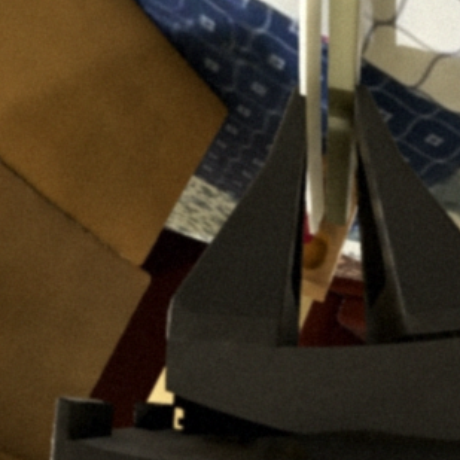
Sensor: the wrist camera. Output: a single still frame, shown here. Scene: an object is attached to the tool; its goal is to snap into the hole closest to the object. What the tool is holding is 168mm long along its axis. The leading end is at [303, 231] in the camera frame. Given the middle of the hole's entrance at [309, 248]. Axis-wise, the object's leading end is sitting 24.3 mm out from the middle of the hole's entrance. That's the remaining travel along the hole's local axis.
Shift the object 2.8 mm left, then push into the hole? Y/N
No. That move goes the wrong way. Swing the object's tail end 14° toward the camera, pivoting on its leading end. Shift the object 2.8 mm right. Then guide it straight in.
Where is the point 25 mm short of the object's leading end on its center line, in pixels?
[302, 193]
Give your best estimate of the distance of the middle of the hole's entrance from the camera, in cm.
21.7 cm
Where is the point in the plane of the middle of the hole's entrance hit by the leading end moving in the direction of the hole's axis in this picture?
[303, 249]
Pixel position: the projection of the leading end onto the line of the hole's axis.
[310, 230]
